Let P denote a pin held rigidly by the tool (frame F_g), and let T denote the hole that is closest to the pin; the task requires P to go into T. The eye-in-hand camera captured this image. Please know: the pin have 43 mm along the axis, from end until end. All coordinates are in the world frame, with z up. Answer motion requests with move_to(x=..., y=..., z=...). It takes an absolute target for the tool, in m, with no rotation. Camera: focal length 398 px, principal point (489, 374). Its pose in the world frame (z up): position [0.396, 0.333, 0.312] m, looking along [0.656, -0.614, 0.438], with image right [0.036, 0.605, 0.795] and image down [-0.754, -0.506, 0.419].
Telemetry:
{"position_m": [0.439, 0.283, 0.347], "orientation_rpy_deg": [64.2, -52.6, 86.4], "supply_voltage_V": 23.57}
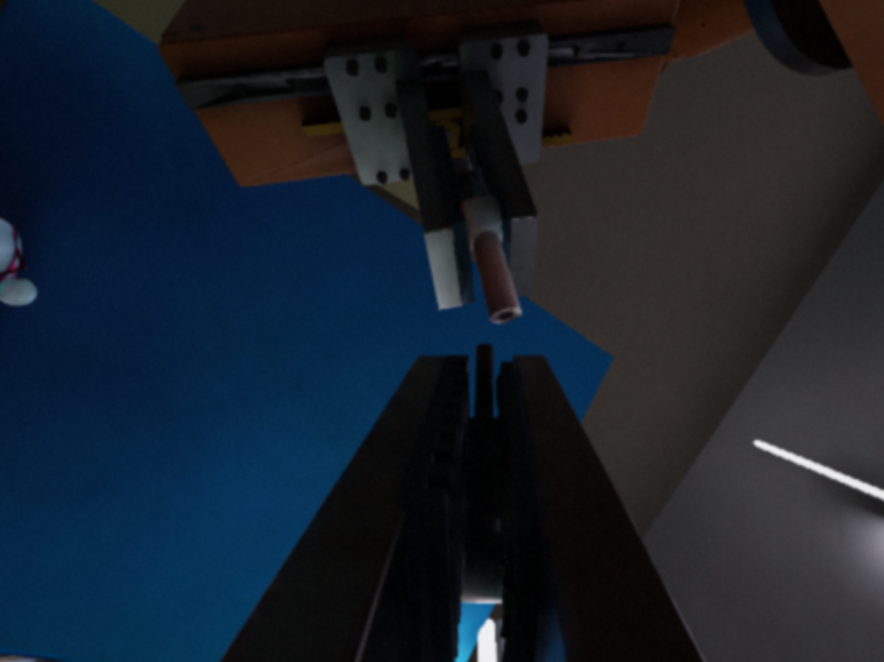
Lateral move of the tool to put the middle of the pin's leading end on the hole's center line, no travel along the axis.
move_to(x=0.440, y=0.286, z=0.351)
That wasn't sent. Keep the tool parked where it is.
move_to(x=0.439, y=0.283, z=0.347)
